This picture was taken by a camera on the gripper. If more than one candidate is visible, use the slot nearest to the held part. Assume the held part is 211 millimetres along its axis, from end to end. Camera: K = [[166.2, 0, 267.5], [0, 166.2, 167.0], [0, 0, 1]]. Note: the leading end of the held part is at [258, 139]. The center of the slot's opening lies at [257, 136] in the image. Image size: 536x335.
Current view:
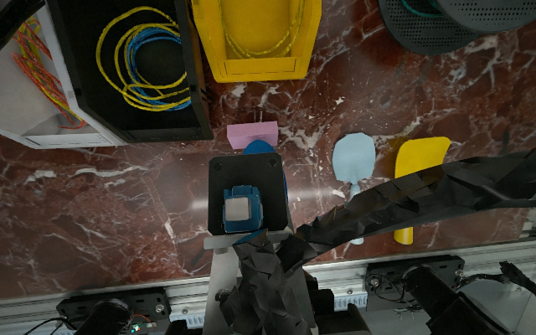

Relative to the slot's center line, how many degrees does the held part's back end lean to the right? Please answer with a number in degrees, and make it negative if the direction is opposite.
-0.6
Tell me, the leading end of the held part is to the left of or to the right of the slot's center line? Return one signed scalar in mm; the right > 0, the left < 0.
0.6
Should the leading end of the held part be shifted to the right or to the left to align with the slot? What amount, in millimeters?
left, 0.6 mm
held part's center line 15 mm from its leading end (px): [258, 149]
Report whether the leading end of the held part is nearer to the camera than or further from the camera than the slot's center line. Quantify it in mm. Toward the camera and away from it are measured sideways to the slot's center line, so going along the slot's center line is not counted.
Unclear from this view: somewhere between 2.0 mm nearer and 10.0 mm further. A closer look or another angle would help.
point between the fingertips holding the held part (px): [265, 253]
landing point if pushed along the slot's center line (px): [257, 136]
